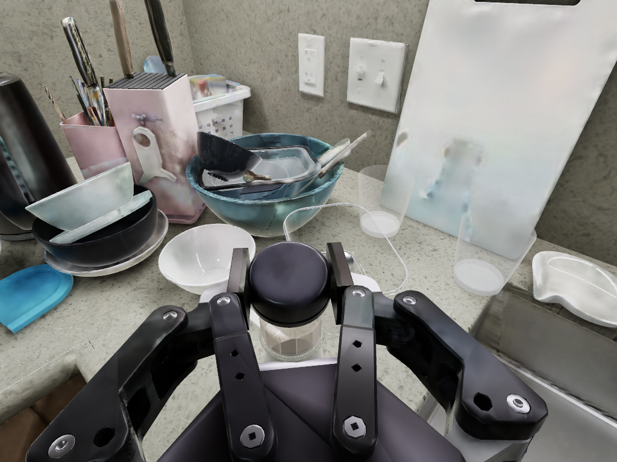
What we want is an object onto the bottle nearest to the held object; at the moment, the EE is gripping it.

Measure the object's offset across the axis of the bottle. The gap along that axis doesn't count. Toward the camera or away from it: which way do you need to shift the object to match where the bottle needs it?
Away
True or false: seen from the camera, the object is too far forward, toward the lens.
True
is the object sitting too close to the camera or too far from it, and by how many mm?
too close to the camera, 6.2 mm
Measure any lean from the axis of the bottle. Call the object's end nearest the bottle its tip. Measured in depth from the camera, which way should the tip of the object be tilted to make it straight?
Toward the camera
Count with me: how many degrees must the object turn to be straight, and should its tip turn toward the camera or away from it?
11 degrees, toward the camera.
